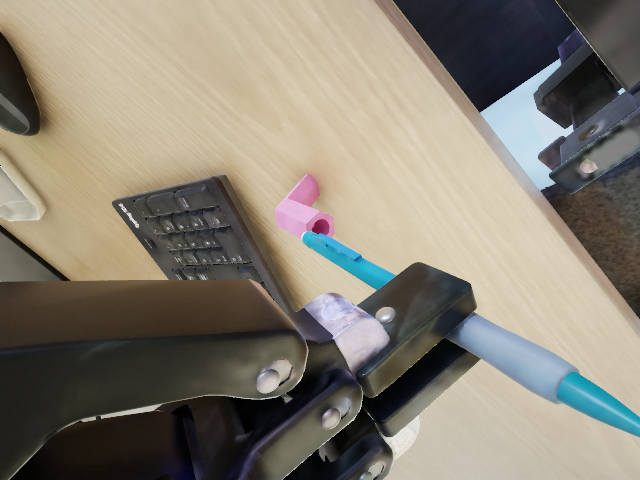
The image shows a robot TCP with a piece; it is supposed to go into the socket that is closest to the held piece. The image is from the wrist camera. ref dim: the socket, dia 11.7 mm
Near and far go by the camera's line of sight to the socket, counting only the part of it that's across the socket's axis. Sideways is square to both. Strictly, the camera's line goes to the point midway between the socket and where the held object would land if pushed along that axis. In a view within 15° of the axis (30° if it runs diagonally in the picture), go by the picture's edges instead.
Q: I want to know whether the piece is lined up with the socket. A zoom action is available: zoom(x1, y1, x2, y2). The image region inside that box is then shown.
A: zoom(240, 190, 340, 290)
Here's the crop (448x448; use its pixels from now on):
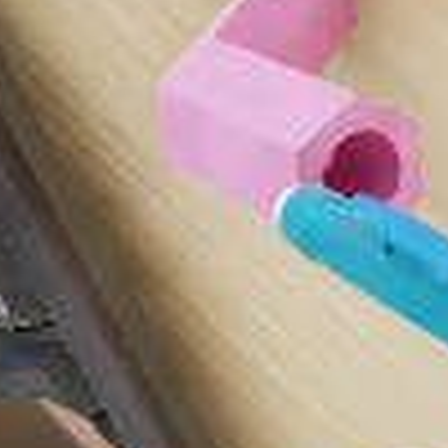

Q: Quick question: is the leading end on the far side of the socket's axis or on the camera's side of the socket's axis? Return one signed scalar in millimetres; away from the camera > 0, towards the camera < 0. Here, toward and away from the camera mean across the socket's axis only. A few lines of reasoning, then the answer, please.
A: Leading end at x=297, y=210, socket at x=362, y=176
Gap along the axis ≈ 1.2 mm
Pushed straight in, it lands at x=292, y=207
Its miss has a component of 48.6 px towards the camera
Scale that way ≈ 6.69 px/mm
Offset = 48.6 / 6.69 = 7.3 mm
Answer: -7.3

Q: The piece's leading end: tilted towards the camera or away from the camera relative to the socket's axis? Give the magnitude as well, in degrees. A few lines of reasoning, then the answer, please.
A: If it were straight, the piece would be seen about 35° from end-on
It's seen about 27° from end-on
Its rear end leans 35 - 27 = 8° towards the camera, so its leading end points away from the camera
Answer: 8° away

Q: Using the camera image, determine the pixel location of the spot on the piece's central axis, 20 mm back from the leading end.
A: x=369, y=252

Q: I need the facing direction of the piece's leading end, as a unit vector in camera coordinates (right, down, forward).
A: [-0.43, -0.23, 0.87]
